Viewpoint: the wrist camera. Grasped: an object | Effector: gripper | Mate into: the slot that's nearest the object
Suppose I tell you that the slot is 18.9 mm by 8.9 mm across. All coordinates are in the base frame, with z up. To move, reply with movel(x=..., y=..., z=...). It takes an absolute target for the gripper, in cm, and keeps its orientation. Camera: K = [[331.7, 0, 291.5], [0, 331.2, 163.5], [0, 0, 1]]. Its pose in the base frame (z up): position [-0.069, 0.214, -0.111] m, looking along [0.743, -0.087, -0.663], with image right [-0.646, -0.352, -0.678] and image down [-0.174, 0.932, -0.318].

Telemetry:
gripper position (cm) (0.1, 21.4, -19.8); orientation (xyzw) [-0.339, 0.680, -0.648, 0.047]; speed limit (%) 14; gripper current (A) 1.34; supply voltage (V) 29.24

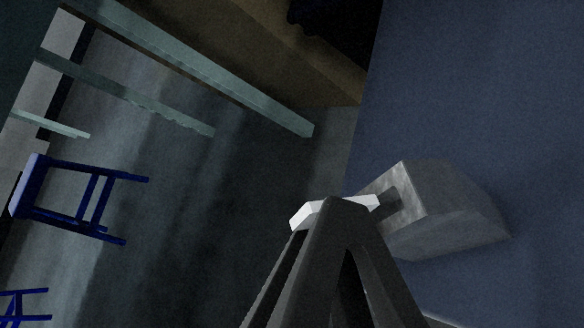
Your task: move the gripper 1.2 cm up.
movel(x=0.1, y=21.4, z=-18.6)

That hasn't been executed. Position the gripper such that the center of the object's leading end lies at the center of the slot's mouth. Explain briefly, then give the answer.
Now at (0.1, 21.4, -19.8)
Move by (0.0, -0.3, -0.9)
x: 0.1 + 0.0 = 0.1
y: 21.4 - 0.3 = 21.1
z: -19.8 - 0.9 = -20.7
So: movel(x=0.1, y=21.1, z=-20.7)

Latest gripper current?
1.34 A
